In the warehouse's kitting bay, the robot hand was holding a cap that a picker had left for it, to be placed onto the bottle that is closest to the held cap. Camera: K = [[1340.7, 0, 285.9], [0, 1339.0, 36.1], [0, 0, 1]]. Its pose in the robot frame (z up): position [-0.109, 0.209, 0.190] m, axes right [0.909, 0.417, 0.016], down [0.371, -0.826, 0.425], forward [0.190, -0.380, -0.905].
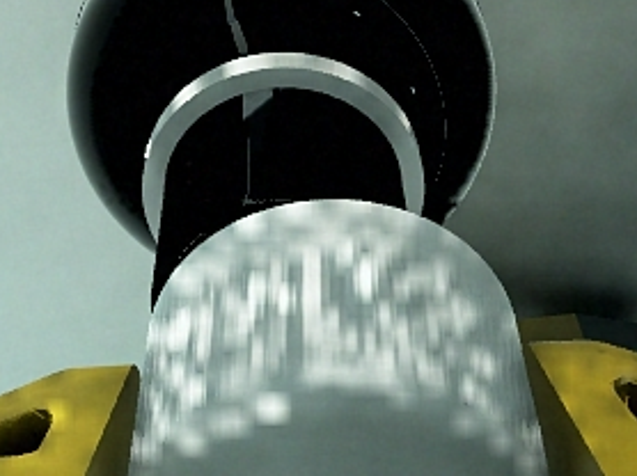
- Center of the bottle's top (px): x=286, y=304
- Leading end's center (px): x=332, y=352
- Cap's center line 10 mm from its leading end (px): x=335, y=449
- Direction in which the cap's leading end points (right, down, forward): [0.01, -0.44, 0.90]
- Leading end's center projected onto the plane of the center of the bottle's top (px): x=324, y=245

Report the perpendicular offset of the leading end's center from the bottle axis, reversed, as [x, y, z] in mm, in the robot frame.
[-0.4, -6.8, 0.0]

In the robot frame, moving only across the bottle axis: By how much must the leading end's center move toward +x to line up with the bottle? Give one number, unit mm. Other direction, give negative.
0

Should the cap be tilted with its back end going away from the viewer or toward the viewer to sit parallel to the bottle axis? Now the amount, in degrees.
1 degree toward

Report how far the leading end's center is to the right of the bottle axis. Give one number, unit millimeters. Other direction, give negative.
3

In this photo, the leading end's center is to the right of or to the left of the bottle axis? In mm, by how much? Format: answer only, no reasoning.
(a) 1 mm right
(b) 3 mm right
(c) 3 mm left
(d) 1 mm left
b

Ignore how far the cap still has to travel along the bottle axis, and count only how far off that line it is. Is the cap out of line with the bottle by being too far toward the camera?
Yes

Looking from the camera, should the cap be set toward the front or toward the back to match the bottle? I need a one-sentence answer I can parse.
It should be set toward the back.
